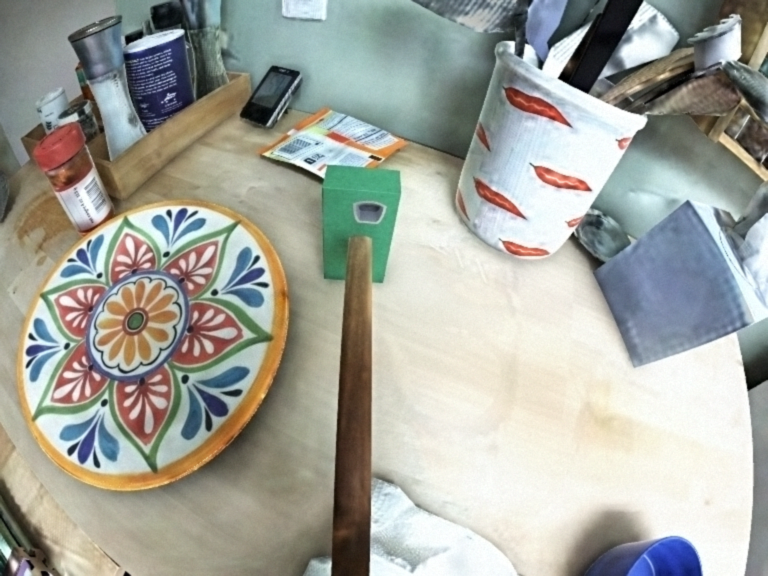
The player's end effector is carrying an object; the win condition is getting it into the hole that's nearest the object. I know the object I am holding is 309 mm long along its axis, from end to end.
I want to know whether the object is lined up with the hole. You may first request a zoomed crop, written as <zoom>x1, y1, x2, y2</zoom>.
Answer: <zoom>300, 150, 450, 300</zoom>
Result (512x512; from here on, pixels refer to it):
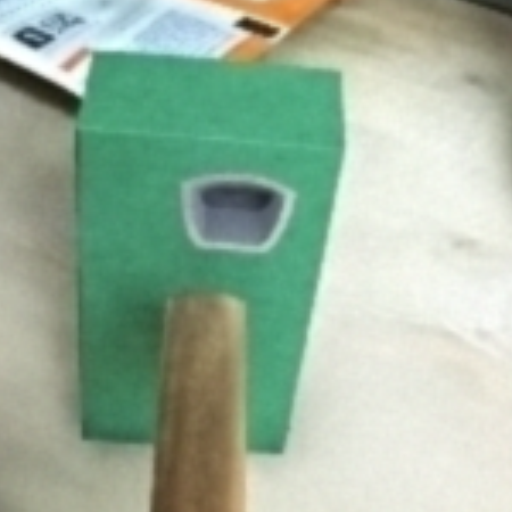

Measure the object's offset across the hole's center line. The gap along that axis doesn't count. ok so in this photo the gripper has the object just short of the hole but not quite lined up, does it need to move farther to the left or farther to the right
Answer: farther to the right

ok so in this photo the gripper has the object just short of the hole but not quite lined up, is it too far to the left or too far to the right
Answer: too far to the left

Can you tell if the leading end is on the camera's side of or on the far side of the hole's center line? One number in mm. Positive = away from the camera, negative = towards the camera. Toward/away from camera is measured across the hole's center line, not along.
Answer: +7.4

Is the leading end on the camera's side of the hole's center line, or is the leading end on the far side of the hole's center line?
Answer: far side

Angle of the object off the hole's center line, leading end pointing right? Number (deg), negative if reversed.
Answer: -1

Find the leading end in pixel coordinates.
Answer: (205, 312)

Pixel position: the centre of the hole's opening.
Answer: (235, 213)

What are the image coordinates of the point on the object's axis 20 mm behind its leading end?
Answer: (201, 397)

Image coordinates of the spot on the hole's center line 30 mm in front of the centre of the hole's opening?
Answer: (230, 327)

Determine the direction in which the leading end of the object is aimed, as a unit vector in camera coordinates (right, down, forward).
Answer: [-0.01, -0.82, 0.57]

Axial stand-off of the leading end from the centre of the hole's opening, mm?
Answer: 20.0 mm

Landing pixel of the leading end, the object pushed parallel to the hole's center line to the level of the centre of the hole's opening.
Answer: (210, 239)

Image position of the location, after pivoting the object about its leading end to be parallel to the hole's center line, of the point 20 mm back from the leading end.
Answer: (199, 396)

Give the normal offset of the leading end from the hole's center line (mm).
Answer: 8.7
